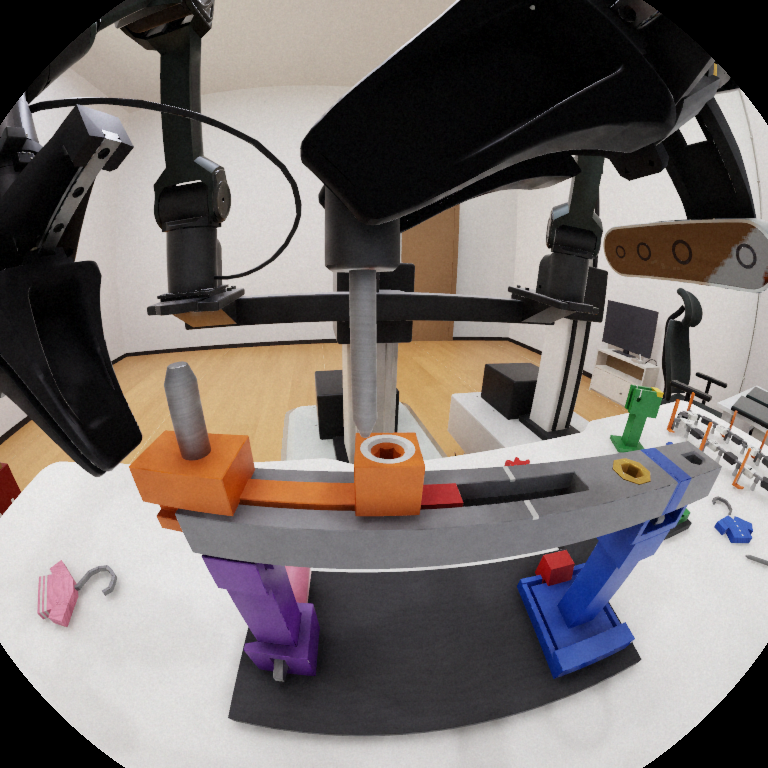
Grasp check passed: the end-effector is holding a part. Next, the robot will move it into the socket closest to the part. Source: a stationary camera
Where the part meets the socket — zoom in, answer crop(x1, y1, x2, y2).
crop(280, 300, 480, 500)
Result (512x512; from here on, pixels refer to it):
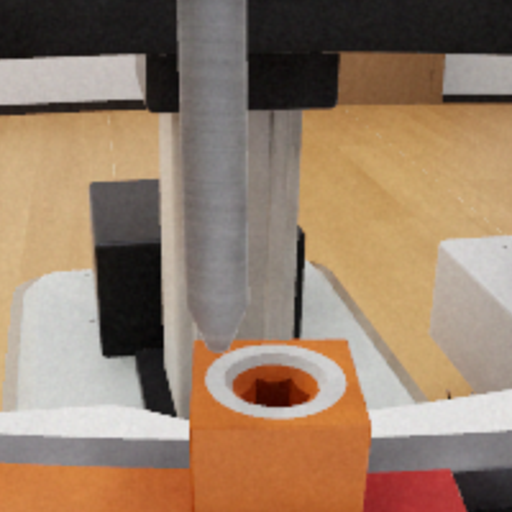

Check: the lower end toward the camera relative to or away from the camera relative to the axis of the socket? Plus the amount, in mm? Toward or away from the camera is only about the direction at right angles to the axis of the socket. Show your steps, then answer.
Lower end at [218, 350], socket at [276, 378]
Gap along the axis ≈ 6.3 mm
Pushed straight in, it lands at [218, 403]
Its miss has a component of 26.1 px toward the camera
Scale that way ≈ 5.15 px/mm
Offset = 26.1 / 5.15 = 5.1 mm
Answer: Toward, 5.1 mm

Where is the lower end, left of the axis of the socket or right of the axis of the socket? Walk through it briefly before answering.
Lower end at [218, 350], socket at [276, 378]
Gap along the axis ≈ 6.3 mm
Pushed straight in, it lands at [218, 403]
Its miss has a component of 56.9 px left
Scale that way ≈ 9.63 px/mm
Offset = 56.9 / 9.63 = 5.9 mm
Answer: Left
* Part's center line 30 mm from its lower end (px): [212, 37]
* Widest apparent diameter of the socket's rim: 93 px
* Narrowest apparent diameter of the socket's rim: 49 px
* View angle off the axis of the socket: 58°
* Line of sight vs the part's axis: 64°
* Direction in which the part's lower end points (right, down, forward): [0.00, 0.96, 0.28]
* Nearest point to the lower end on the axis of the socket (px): [277, 327]
